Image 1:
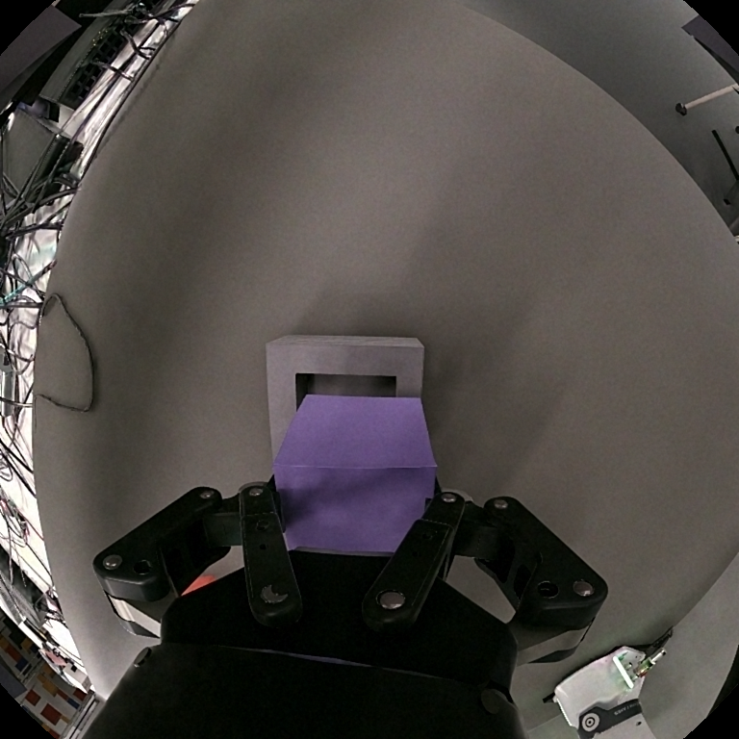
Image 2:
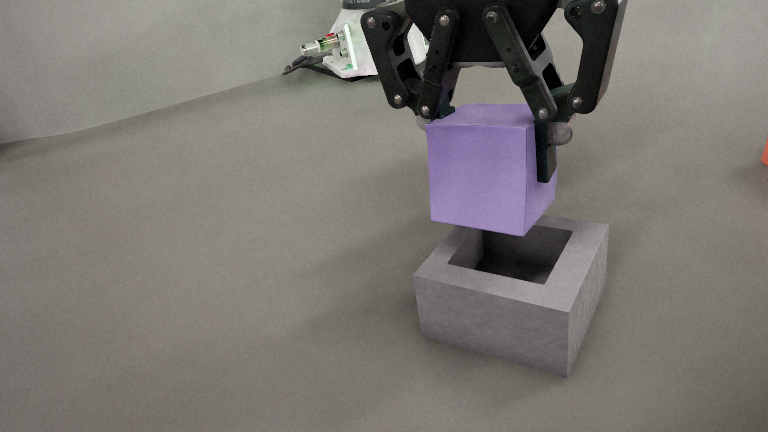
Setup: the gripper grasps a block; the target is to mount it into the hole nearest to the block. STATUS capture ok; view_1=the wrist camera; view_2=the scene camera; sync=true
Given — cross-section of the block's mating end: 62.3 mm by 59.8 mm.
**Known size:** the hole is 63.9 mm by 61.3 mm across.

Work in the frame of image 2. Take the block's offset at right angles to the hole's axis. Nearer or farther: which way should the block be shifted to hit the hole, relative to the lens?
Nearer

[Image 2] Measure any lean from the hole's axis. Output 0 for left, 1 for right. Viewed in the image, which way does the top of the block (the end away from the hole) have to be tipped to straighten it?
0

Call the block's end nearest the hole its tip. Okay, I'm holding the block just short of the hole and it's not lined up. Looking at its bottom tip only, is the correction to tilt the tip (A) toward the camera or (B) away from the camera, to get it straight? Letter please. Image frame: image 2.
B

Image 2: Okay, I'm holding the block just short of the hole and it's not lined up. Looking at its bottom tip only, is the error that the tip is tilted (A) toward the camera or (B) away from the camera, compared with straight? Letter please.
A

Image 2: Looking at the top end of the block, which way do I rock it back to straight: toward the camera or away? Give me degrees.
Toward the camera, 7°

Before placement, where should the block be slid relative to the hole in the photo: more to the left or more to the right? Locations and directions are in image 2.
It should be slid more to the right.

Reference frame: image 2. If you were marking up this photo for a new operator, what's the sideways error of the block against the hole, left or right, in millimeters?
Left, 9.7 mm
